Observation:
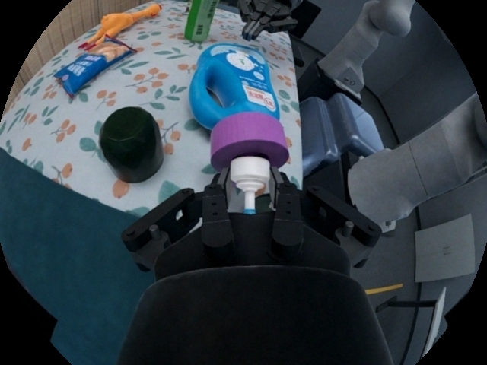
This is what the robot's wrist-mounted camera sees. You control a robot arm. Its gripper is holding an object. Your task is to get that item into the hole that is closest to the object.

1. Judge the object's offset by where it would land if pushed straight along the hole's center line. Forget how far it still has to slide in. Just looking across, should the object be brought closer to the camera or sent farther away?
farther away

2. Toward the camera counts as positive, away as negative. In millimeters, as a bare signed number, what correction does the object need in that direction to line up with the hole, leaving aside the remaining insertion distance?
-3.4

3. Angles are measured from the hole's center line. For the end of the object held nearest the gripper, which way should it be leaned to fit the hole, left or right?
right

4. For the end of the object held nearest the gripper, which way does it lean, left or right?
left

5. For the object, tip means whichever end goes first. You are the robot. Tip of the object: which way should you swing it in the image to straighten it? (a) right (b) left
b

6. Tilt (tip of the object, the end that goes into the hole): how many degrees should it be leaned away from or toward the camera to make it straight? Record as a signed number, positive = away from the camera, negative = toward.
6°

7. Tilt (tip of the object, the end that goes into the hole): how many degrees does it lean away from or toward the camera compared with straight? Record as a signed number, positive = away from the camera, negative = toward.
-6°
